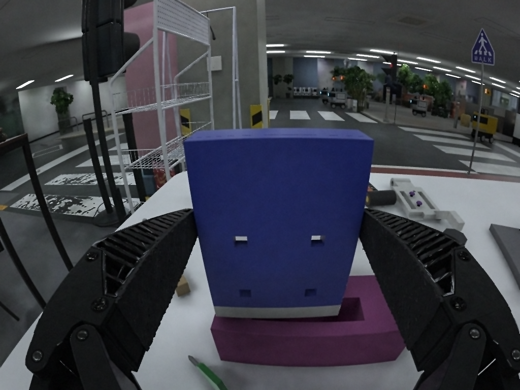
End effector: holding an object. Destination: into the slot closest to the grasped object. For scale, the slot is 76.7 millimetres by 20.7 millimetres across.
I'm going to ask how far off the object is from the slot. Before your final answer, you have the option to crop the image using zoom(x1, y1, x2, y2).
zoom(150, 90, 450, 390)
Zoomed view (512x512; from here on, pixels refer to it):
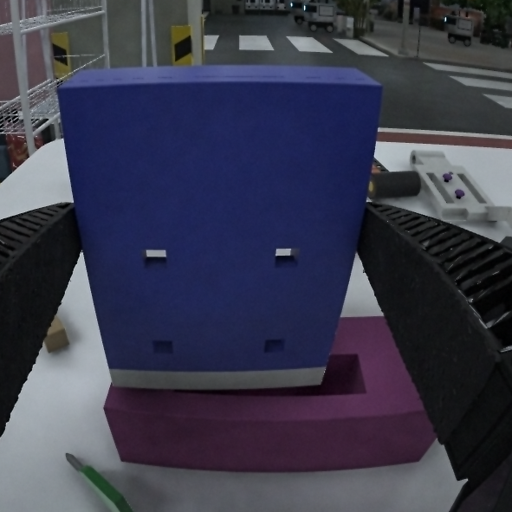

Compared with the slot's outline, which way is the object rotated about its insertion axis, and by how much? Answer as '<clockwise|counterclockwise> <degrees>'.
counterclockwise 4.4
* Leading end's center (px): (217, 368)
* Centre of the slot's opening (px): (266, 374)
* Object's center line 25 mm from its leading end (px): (218, 323)
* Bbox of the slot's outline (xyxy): [162, 350, 366, 393]
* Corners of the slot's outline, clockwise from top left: (170, 350), (357, 353), (366, 393), (162, 391)
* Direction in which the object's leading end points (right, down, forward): [0.03, 0.90, 0.44]
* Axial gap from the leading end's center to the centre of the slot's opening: 4.2 mm
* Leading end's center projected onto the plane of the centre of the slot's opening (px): (217, 375)
